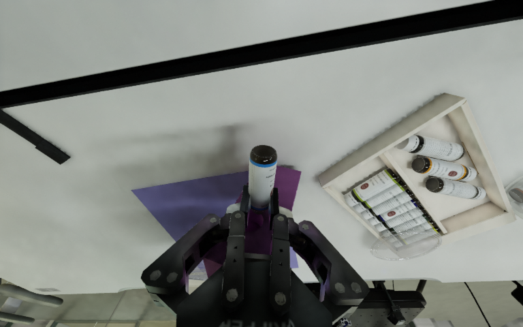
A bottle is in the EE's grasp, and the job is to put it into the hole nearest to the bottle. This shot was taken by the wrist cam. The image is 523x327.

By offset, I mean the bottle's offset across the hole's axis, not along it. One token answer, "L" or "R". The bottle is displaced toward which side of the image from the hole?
R

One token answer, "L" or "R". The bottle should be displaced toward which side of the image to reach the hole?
L

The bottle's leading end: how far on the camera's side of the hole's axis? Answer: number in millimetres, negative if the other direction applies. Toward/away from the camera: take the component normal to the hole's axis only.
-9.0

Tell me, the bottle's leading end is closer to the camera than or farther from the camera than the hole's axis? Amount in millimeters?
farther, 9.0 mm
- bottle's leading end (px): [259, 208]
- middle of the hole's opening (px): [249, 219]
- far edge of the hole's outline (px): [250, 208]
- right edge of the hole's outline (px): [263, 220]
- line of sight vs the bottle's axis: 40°
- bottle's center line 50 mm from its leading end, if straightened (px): [261, 171]
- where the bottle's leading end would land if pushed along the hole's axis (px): [258, 213]
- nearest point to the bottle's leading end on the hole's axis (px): [249, 214]
